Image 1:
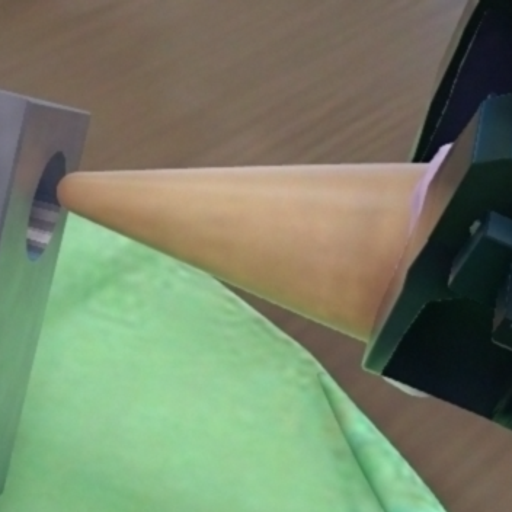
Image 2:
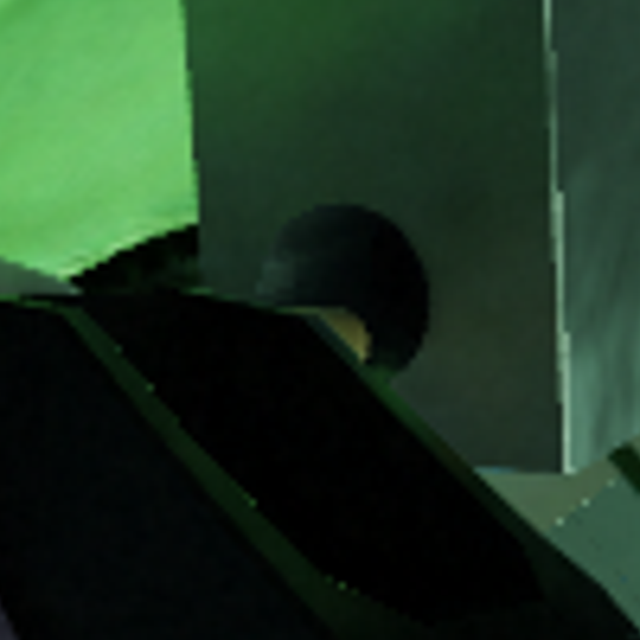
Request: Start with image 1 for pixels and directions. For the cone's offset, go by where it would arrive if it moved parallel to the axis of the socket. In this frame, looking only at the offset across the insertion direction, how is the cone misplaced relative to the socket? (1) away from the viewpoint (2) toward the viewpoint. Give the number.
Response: 2
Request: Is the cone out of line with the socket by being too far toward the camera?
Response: Yes
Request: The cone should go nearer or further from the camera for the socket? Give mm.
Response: Further, 1.5 mm.
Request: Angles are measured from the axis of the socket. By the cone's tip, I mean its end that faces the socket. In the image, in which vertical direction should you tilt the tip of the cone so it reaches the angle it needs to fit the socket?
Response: Up
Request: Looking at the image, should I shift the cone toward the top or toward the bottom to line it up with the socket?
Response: Shift it toward the bottom of the image.
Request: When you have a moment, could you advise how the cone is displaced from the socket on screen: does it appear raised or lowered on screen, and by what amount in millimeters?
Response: Raised, 3.2 mm
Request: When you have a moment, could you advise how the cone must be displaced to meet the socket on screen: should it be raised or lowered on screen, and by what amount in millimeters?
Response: Lowered, 3.2 mm
